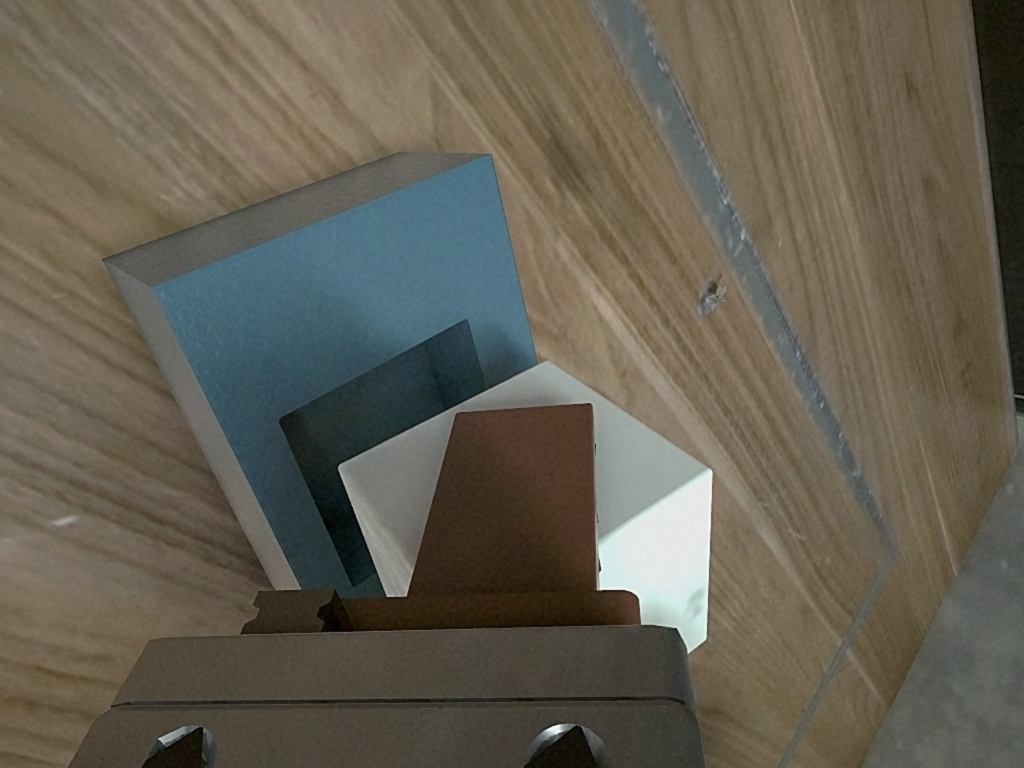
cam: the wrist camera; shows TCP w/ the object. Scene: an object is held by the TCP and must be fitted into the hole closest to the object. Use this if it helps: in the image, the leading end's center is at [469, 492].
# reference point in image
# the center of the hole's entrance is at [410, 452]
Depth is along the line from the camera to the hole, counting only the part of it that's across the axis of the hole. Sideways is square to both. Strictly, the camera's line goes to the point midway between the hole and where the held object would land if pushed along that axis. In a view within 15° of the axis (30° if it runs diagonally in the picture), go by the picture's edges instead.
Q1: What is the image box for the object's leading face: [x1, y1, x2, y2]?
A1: [335, 357, 568, 620]

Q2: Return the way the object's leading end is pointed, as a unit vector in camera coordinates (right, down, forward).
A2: [-0.55, -0.42, 0.72]

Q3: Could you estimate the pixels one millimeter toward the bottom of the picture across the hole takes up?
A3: 3.7

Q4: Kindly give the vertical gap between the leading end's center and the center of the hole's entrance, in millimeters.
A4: 29.8

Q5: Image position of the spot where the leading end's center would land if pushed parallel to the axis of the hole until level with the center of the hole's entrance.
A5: [404, 452]

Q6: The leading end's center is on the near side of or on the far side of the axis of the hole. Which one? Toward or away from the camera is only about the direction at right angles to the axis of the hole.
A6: Near side

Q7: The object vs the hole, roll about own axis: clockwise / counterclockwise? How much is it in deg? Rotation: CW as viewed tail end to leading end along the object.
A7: 0.4° counterclockwise

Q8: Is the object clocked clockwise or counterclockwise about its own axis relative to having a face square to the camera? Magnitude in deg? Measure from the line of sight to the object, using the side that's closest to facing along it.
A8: 21.6° clockwise

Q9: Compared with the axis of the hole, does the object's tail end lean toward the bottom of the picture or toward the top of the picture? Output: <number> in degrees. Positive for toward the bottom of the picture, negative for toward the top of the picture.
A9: 10.6

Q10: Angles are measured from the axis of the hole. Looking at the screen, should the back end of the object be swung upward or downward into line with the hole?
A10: upward
